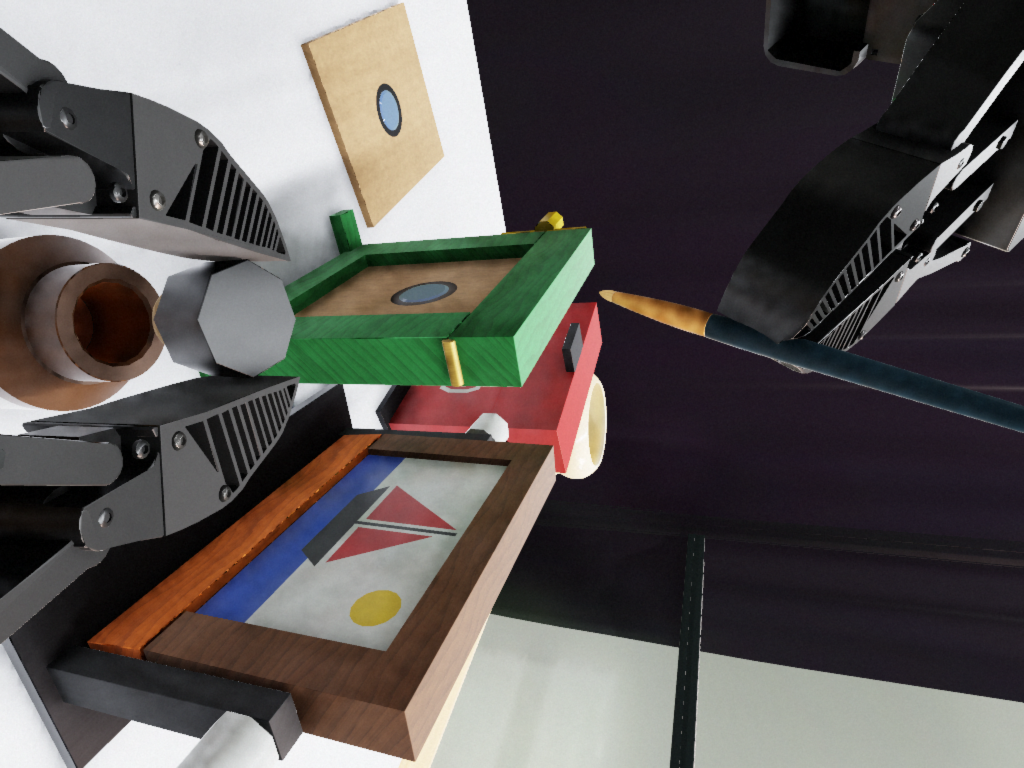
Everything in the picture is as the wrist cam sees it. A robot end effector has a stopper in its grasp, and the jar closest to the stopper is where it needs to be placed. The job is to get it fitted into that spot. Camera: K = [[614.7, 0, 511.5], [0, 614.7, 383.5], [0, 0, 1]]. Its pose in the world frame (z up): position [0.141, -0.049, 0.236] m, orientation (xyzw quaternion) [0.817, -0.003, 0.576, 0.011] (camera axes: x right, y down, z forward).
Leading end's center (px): (183, 319)
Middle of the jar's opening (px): (116, 322)
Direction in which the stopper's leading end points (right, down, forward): [-0.89, -0.04, 0.46]

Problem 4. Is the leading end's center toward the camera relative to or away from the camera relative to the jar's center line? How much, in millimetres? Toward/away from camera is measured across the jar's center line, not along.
Away, 10.1 mm

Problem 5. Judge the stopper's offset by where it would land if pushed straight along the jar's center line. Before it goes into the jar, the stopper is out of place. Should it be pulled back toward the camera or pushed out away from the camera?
Pulled back
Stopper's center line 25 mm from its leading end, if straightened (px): (250, 318)

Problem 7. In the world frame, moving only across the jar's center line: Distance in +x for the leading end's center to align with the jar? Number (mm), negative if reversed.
-10.0

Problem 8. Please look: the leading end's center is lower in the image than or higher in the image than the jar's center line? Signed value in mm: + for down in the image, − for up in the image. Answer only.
-0.3
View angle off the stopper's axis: 34°
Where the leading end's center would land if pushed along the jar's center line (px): (147, 320)

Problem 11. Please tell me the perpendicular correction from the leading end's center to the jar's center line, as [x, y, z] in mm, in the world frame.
[-10.0, -1.3, 0.0]

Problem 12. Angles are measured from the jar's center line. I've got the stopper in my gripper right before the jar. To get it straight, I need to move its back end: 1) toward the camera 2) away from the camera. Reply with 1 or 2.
2

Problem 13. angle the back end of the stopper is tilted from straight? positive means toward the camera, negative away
+8°
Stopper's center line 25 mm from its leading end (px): (241, 319)
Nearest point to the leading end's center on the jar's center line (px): (153, 321)

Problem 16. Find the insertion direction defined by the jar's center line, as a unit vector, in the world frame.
[0.00, 0.00, -1.00]
